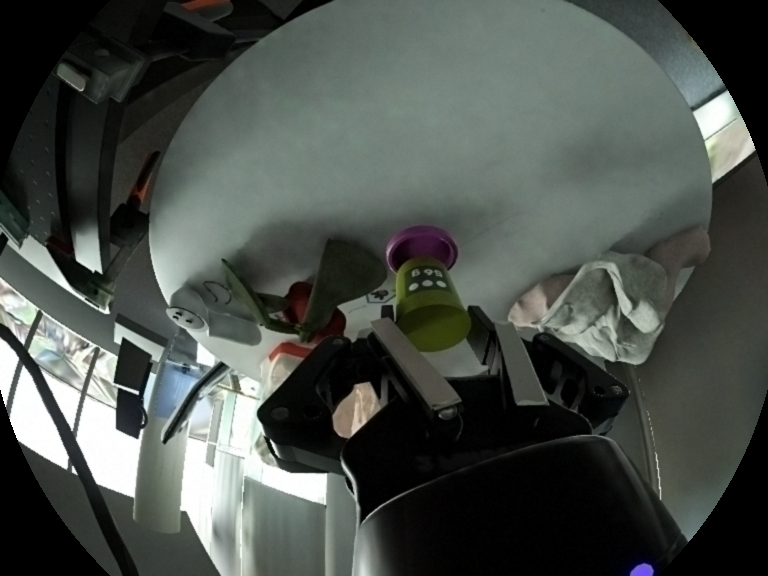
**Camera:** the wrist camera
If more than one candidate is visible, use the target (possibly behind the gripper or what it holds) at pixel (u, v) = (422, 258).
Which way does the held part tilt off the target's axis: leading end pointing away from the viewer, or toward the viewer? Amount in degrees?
Away, 9°
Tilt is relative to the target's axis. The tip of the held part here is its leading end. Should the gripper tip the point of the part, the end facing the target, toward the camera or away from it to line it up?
Toward the camera
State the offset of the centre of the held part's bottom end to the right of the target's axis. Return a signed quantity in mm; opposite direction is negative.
-1.8
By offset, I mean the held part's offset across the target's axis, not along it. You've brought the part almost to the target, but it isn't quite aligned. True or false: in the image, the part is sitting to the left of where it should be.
True
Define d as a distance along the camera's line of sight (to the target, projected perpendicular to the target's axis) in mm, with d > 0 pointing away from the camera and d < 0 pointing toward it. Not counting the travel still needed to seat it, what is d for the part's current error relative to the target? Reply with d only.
12.8
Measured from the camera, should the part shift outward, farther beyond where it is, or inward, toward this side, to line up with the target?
Inward
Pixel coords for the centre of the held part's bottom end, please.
[422, 276]
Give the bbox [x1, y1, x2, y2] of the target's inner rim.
[392, 235, 452, 277]
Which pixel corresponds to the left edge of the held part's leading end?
[396, 279]
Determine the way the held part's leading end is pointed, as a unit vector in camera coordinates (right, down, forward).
[0.00, -0.69, 0.72]
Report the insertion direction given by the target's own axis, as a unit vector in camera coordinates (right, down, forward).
[0.01, -0.80, 0.60]
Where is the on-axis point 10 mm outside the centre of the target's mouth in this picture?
[424, 269]
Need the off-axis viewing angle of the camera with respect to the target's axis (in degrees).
47°
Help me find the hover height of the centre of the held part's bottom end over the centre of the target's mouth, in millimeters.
5.0 mm
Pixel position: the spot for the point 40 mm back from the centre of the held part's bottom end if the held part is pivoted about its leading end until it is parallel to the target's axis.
[426, 324]
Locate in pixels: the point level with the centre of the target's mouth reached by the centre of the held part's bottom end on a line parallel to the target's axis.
[421, 270]
